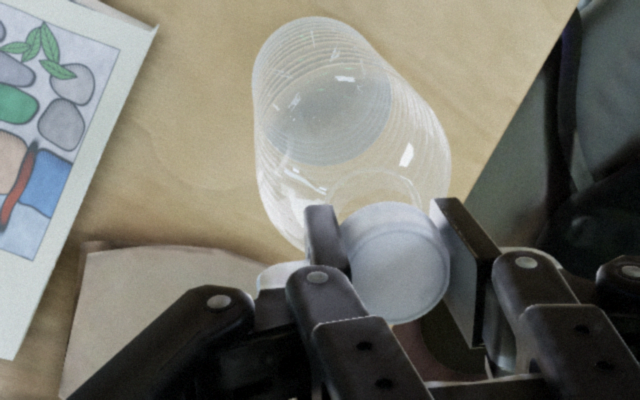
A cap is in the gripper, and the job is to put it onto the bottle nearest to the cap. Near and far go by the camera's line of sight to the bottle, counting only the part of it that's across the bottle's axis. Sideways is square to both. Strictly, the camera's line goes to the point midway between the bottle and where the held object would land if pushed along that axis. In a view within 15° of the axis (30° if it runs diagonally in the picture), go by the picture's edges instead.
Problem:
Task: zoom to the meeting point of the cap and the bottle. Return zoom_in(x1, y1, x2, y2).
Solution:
zoom_in(280, 100, 500, 320)
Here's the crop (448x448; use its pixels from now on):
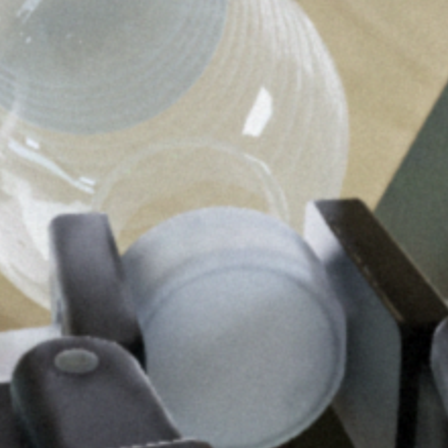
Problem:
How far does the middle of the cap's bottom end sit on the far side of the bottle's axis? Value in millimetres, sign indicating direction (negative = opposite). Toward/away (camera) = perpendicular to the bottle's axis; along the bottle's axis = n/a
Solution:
2.2
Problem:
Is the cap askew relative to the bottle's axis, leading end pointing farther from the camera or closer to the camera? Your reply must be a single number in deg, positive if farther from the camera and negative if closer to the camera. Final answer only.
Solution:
0
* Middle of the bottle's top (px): (188, 237)
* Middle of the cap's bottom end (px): (214, 313)
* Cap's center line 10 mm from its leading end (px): (230, 352)
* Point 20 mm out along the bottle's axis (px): (217, 304)
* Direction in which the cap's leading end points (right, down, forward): [-0.10, -0.37, 0.92]
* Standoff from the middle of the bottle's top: 17.9 mm
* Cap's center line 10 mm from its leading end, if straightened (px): (230, 353)
